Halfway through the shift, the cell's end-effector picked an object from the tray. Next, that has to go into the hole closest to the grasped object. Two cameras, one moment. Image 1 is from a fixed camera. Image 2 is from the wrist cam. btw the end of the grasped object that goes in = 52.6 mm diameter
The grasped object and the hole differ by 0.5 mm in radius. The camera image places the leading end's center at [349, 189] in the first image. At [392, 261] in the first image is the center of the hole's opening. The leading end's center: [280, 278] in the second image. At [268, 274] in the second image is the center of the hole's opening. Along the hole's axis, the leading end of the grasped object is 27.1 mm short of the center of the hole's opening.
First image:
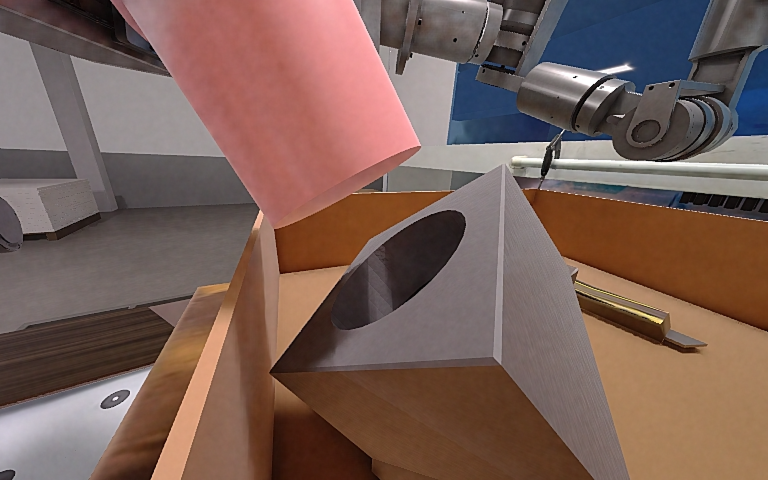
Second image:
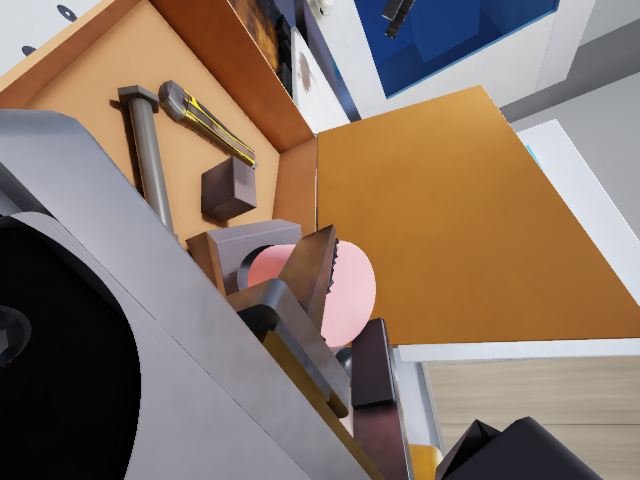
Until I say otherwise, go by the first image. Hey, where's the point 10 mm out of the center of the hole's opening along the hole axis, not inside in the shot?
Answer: [373, 239]
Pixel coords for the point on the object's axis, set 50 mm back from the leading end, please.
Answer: [262, 34]
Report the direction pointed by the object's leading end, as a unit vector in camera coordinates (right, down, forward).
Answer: [0.48, 0.86, 0.17]
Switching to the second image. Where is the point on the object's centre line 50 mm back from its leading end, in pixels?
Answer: [317, 288]
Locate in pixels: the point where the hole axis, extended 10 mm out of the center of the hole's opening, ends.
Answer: [272, 278]
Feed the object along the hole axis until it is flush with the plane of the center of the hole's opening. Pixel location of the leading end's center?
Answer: [268, 268]
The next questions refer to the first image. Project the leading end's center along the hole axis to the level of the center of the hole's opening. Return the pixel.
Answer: [399, 250]
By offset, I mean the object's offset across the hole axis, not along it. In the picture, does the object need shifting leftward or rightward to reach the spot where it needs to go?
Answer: It needs shifting leftward.
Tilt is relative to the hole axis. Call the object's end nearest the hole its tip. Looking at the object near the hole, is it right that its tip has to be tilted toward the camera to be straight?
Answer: No
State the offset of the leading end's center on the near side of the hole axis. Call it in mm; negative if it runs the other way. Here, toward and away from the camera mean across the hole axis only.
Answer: -4
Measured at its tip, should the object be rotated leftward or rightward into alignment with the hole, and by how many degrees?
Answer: Rightward, 10.7°
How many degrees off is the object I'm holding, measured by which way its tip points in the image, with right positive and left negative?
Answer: -10.7°
